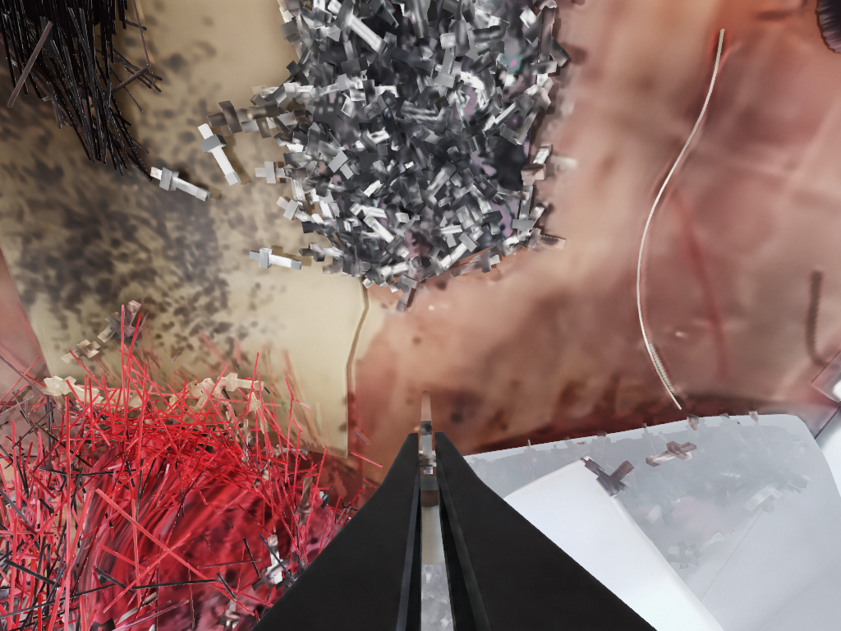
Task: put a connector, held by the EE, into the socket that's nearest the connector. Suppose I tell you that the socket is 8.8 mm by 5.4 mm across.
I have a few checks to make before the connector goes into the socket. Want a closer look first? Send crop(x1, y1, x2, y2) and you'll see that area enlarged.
crop(370, 420, 470, 520)
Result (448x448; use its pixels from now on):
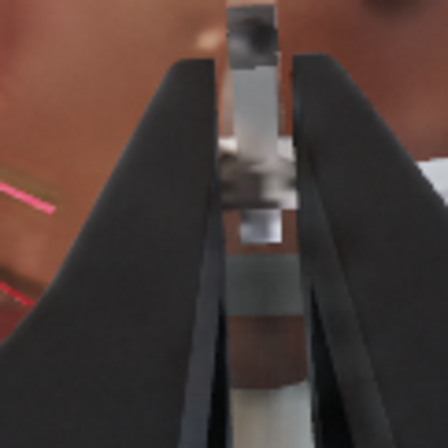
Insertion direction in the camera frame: [0.03, 0.93, 0.36]
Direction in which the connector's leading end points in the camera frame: [0.04, 0.94, 0.34]
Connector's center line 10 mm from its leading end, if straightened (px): [256, 131]
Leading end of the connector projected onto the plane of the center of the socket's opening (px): [261, 258]

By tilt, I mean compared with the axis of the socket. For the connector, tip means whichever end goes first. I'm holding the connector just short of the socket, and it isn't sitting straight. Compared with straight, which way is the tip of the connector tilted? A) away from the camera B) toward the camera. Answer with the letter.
B

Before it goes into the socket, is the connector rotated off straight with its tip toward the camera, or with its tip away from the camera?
It's rotated with its tip toward the camera.

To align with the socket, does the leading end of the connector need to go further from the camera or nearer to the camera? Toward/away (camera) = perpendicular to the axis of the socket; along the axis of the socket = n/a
Nearer
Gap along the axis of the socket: 2.2 mm
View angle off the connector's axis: 45°
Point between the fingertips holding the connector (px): [255, 122]

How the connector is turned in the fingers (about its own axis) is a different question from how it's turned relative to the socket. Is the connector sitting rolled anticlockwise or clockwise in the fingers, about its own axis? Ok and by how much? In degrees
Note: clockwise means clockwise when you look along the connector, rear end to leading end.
1° clockwise
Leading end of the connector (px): [260, 235]

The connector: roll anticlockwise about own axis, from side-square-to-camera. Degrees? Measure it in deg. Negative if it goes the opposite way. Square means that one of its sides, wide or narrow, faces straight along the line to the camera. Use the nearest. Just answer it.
0
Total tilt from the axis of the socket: 2°
